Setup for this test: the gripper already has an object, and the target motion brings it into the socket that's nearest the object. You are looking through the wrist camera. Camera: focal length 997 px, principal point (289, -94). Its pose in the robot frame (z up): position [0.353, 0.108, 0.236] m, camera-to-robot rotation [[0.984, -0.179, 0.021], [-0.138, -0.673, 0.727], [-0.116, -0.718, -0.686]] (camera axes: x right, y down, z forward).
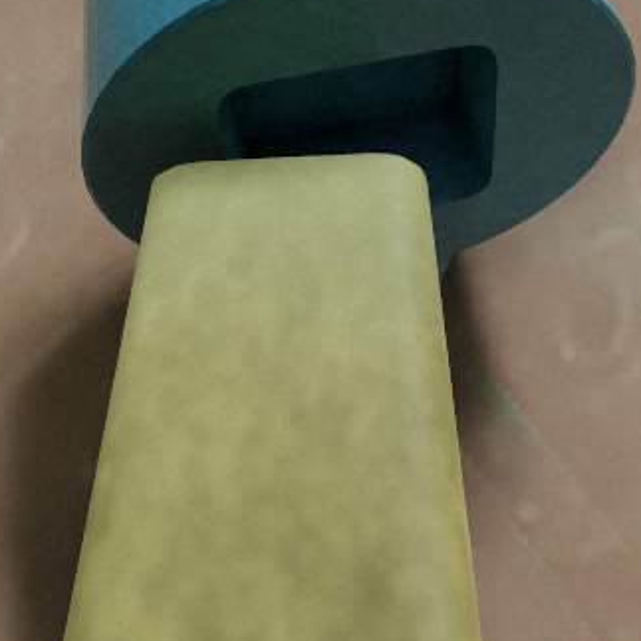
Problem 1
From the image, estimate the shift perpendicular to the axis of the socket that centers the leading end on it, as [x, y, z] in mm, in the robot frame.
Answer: [11.3, 0.0, 4.7]

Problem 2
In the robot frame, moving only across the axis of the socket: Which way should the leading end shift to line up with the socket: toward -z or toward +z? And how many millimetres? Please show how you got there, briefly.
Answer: Move to the right ≈ 11.3 mm, along [1.00, 0.00, 0.01]
Move further from the camera ≈ -4.5 mm, along [0.01, 0.00, -1.00]
z: 11.3 × 0.01 + -4.5 × -1.0 = 4.6 mm
=> +z, 4.6 mm

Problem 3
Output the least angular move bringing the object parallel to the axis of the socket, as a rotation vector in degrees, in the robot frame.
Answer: [3, 0, 9]

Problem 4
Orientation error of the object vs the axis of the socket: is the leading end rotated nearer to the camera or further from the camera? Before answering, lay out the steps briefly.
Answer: If it were straight, the object would be seen about 61° from end-on
It's seen about 58° from end-on
Its tail end leans 61 - 58 = 3° nearer to the camera, so its leading end points further from the camera
=> further

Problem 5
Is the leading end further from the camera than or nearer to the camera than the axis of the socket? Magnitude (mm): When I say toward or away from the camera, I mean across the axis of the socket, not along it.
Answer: further, 4.5 mm

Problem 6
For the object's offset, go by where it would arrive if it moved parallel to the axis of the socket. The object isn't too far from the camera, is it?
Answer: Yes, it is.

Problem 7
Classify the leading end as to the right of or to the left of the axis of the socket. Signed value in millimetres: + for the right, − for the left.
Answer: -11.3

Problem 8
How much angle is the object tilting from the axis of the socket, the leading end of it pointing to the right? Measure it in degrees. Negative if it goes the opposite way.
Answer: 9

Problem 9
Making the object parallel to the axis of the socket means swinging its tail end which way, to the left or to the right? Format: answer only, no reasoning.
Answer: right

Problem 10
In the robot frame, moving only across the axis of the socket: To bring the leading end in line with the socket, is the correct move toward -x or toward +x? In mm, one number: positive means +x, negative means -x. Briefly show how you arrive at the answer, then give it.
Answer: Move to the right ≈ 11.3 mm, along [1.00, 0.00, 0.01]
Move further from the camera ≈ -4.5 mm, along [0.01, 0.00, -1.00]
x: 11.3 × 1.0 + -4.5 × 0.01 = 11.3 mm
=> 11.3

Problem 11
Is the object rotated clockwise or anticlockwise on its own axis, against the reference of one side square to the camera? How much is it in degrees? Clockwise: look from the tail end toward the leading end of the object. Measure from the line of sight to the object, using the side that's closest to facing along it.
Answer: anticlockwise, 8°
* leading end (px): (300, 226)
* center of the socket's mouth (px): (364, 147)
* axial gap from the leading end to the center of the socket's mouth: 7.9 mm
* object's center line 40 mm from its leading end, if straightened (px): (351, 544)
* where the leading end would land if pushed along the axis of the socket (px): (292, 179)
